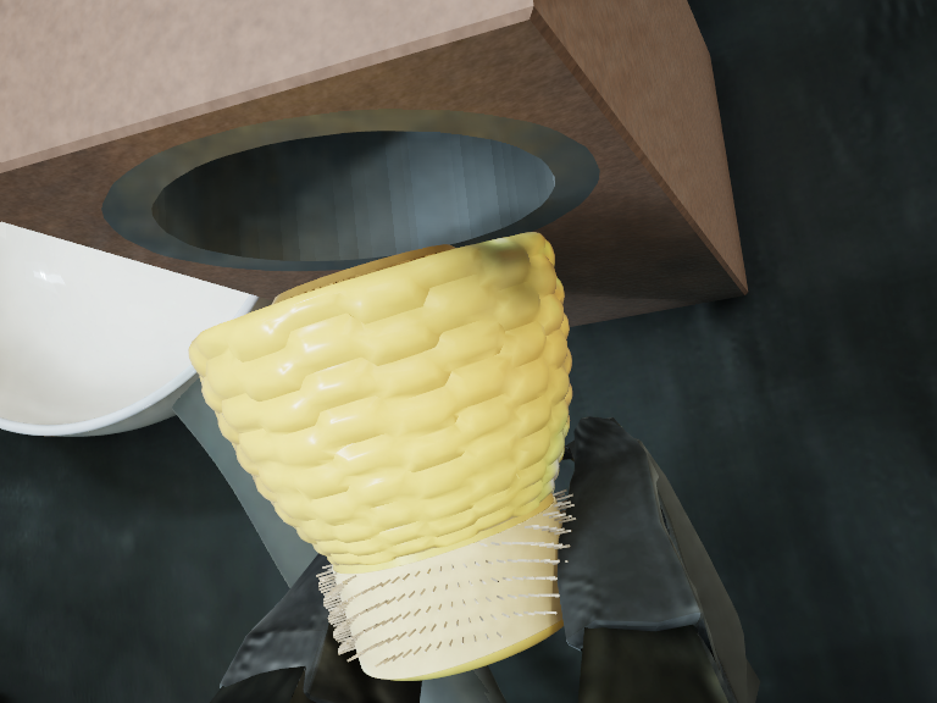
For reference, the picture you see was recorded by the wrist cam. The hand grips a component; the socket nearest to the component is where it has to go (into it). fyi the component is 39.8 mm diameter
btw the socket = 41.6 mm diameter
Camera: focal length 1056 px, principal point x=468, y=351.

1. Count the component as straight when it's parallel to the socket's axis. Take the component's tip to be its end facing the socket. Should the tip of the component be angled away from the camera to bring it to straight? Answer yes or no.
yes
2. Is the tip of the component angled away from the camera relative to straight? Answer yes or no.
no
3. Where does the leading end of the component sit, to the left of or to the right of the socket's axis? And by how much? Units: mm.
left, 0.2 mm
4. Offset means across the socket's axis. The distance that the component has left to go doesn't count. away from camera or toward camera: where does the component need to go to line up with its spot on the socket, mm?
toward camera, 2.5 mm
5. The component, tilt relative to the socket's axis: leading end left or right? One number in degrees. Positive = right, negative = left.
-12
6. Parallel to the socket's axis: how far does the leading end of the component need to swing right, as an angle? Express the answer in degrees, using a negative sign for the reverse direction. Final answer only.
12
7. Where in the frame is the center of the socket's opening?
x=358, y=207
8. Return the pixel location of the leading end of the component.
x=363, y=271
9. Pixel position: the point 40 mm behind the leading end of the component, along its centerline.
x=474, y=628
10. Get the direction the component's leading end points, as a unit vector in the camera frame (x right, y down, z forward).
[-0.30, -0.95, -0.03]
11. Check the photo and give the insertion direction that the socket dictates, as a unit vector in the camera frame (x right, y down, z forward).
[-0.11, -0.98, 0.16]
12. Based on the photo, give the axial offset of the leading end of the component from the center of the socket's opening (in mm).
6.3 mm
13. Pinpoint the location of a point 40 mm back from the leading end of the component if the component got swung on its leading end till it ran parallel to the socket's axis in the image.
x=401, y=658
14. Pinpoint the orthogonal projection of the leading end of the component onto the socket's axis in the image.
x=364, y=265
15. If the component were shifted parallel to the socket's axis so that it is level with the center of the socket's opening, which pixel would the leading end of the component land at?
x=357, y=214
